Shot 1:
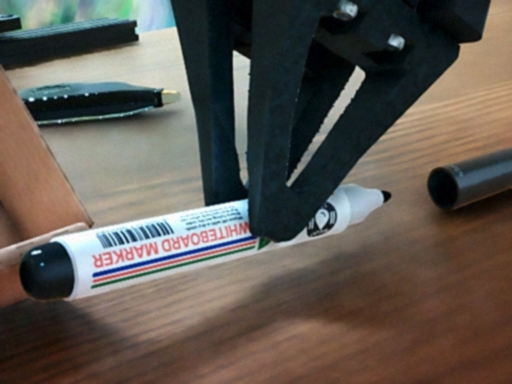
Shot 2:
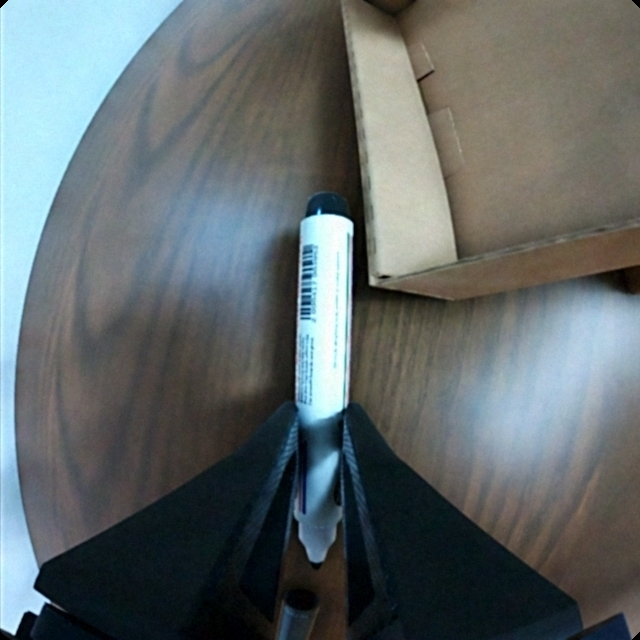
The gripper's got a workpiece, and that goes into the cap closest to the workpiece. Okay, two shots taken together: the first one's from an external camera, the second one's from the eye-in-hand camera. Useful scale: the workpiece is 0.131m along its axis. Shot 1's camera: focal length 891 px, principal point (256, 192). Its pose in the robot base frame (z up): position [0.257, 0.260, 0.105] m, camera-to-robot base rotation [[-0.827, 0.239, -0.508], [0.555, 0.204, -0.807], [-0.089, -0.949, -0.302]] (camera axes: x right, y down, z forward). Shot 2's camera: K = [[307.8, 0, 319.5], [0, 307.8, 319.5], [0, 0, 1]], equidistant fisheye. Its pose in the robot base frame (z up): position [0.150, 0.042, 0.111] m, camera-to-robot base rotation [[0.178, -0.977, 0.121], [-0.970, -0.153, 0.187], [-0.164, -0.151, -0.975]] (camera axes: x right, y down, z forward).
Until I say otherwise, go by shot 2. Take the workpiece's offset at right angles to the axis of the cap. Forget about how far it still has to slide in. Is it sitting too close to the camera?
Yes
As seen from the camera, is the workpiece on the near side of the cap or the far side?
near
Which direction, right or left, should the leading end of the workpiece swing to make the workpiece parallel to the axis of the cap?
left
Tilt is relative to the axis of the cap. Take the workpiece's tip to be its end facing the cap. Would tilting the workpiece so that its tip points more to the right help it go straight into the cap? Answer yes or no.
no
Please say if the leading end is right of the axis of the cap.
yes
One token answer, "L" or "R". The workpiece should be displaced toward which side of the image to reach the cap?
L
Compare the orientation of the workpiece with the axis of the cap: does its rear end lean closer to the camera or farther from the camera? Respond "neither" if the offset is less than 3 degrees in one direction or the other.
closer
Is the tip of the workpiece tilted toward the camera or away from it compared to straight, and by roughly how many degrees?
Away from the camera, 7°
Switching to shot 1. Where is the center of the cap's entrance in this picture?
(443, 188)
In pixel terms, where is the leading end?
(390, 195)
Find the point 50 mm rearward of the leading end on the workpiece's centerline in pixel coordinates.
(278, 220)
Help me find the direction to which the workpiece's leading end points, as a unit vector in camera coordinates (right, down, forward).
[0.75, -0.15, 0.64]
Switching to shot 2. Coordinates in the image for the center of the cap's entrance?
(301, 599)
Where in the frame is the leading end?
(316, 569)
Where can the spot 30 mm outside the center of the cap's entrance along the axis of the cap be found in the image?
(314, 548)
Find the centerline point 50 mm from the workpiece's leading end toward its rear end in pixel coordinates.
(320, 456)
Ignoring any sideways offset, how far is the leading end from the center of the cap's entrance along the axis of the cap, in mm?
21.7 mm
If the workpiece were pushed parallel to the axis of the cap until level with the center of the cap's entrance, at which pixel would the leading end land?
(306, 604)
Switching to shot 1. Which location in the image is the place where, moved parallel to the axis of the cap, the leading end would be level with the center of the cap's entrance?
(437, 179)
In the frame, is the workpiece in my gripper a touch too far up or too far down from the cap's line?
up
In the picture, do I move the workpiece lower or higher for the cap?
Move it lower in the picture.
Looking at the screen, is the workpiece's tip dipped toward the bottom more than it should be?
Yes
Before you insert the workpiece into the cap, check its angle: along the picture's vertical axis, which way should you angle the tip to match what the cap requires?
Up
